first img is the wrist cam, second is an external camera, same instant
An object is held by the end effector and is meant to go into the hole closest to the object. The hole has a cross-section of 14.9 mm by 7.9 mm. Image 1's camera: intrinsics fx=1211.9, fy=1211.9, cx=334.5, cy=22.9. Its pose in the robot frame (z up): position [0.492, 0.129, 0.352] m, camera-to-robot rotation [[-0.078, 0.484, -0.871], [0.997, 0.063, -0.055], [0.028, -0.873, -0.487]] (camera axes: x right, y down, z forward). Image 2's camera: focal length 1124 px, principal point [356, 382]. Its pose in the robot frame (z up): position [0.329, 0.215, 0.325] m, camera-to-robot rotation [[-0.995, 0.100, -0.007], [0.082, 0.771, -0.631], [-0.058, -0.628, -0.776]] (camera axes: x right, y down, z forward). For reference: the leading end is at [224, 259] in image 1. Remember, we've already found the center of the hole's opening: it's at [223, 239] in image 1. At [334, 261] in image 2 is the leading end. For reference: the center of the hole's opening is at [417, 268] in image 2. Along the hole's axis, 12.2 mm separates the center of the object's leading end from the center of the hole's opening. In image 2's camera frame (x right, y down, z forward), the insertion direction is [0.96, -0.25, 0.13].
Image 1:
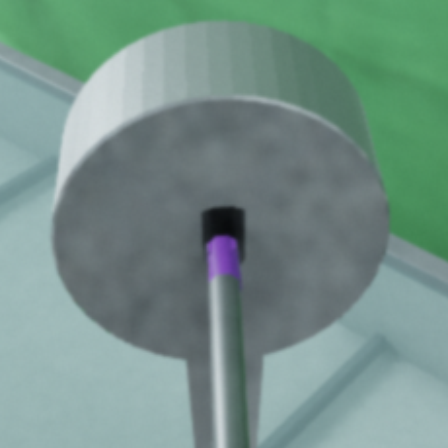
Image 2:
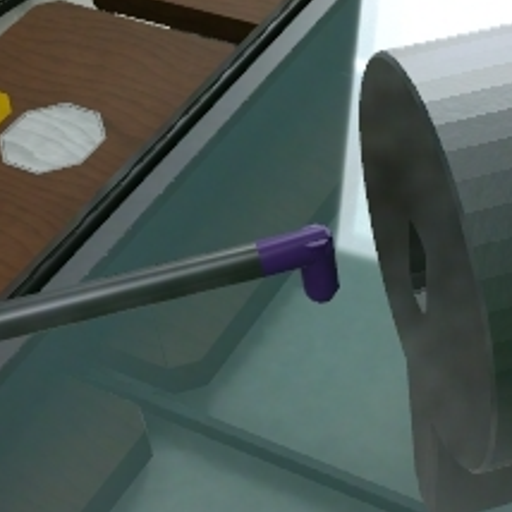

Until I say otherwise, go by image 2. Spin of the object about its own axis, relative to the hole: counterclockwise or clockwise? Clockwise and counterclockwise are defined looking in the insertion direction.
Counterclockwise
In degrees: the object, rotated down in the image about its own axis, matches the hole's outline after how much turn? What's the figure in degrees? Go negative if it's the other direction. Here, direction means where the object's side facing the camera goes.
5
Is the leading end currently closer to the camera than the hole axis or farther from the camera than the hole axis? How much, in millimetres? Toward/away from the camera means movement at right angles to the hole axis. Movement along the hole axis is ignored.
Closer, 3.7 mm
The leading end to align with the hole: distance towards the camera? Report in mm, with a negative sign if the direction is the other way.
-3.7
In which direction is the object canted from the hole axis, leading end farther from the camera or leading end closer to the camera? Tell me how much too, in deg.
Closer, 1 degree
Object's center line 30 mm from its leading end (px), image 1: [230, 390]
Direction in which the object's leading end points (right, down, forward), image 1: [-0.11, -0.49, 0.86]
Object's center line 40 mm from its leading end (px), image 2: [54, 329]
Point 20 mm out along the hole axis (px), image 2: [285, 301]
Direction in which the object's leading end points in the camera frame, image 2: [0.96, -0.25, 0.12]
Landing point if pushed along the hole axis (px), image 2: [416, 241]
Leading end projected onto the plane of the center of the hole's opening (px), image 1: [222, 216]
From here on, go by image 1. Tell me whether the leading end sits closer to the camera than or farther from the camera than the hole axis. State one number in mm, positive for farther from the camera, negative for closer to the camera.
-5.4
